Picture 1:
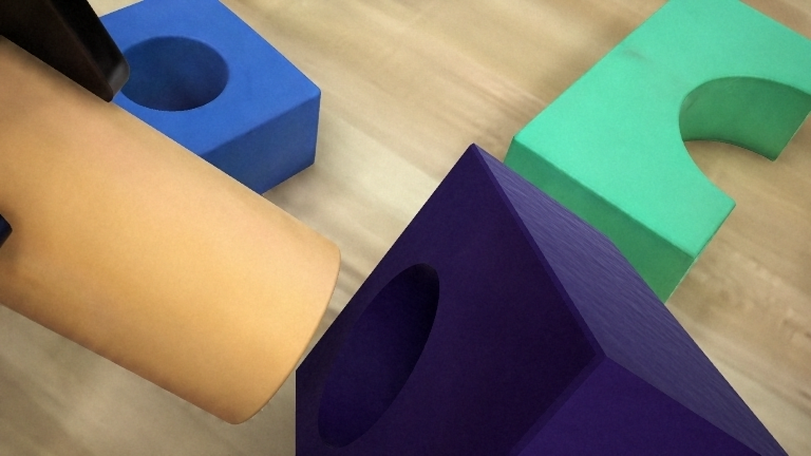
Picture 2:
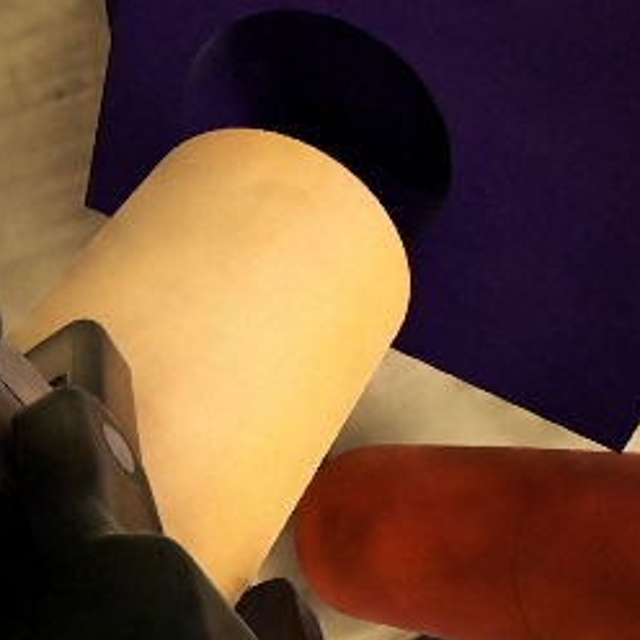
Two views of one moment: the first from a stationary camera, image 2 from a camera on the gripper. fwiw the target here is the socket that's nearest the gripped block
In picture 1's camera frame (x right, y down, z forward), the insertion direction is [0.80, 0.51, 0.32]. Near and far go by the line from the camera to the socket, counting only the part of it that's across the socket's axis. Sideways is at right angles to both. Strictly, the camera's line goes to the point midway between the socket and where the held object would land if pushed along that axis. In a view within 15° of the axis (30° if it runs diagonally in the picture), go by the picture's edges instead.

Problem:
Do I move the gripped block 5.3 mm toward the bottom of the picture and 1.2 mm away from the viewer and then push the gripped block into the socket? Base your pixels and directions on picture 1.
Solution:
No. That move goes the wrong way. Move the gripped block 5.3 mm toward the top of the picture and 1.2 mm away from the viewer. Then slide it straight in.
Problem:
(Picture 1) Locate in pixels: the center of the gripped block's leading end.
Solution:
(284, 332)
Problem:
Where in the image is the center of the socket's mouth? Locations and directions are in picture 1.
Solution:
(376, 352)
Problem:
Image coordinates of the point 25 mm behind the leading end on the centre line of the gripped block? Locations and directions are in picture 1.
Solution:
(168, 266)
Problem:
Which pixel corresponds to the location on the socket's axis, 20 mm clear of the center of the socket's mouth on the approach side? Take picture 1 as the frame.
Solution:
(291, 303)
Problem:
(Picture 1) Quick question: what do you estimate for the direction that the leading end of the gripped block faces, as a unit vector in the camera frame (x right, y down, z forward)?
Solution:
[0.80, 0.52, 0.31]
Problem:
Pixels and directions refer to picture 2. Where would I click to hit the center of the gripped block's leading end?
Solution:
(273, 253)
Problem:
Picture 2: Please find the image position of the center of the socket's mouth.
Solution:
(311, 145)
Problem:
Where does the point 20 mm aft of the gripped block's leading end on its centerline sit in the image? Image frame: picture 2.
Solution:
(208, 344)
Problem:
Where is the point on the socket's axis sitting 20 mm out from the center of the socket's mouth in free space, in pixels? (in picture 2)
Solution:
(253, 224)
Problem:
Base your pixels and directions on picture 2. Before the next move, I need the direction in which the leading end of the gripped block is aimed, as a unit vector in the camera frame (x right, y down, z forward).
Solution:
[0.46, -0.61, 0.65]
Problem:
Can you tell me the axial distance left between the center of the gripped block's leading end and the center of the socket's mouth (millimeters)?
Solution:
18.7
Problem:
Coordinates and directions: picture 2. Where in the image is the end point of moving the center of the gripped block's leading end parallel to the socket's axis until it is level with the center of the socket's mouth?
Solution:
(325, 178)
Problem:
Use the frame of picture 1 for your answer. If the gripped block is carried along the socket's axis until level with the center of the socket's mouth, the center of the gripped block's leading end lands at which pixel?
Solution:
(364, 377)
